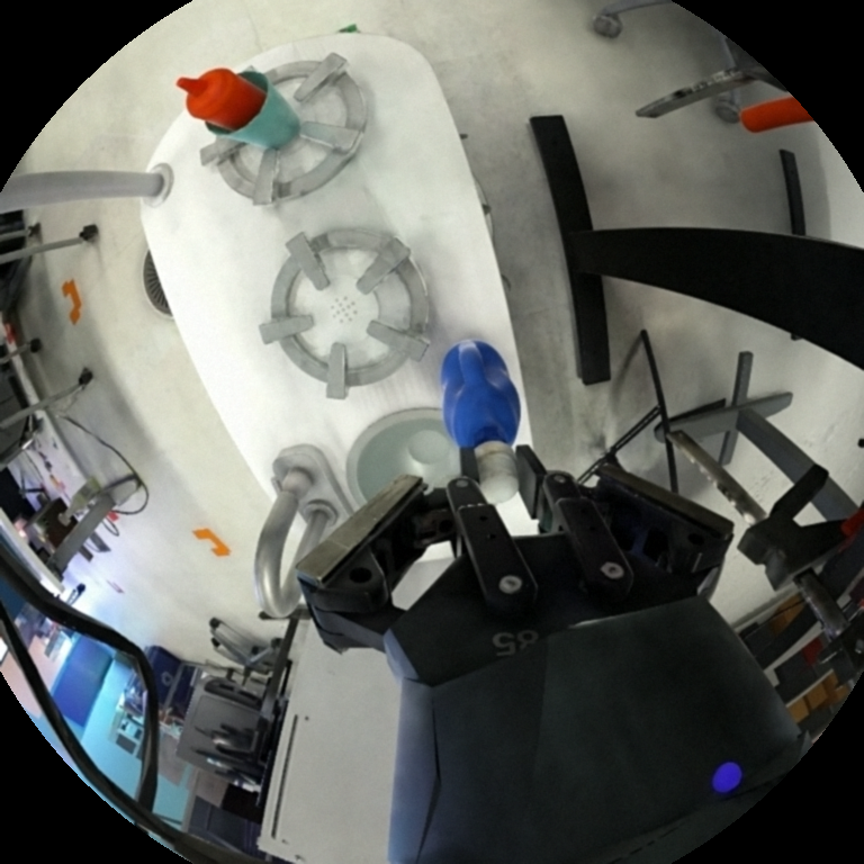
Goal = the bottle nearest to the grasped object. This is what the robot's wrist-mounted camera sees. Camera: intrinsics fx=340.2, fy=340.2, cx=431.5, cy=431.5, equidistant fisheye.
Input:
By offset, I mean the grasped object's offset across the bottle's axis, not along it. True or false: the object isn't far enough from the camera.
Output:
True
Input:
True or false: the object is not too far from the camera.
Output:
True
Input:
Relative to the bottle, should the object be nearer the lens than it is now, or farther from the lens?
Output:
Farther
